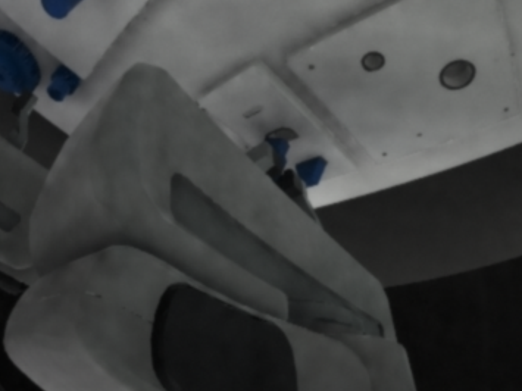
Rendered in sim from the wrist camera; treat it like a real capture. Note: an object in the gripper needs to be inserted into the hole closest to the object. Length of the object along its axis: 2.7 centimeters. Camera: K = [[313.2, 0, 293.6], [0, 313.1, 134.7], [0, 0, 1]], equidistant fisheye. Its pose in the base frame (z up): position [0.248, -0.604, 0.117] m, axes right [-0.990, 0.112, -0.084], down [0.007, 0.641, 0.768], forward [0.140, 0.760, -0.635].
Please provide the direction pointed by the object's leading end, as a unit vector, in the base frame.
[-0.25, 0.03, -0.97]
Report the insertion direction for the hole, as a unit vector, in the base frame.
[0.00, 0.00, -1.00]
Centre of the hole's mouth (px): [280, 136]
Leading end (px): [276, 141]
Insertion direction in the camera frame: [0.08, -0.77, 0.64]
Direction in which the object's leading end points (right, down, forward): [0.33, -0.73, 0.60]
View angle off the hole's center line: 51.2 degrees
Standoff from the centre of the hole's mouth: 2.6 mm
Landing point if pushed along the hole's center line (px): [276, 138]
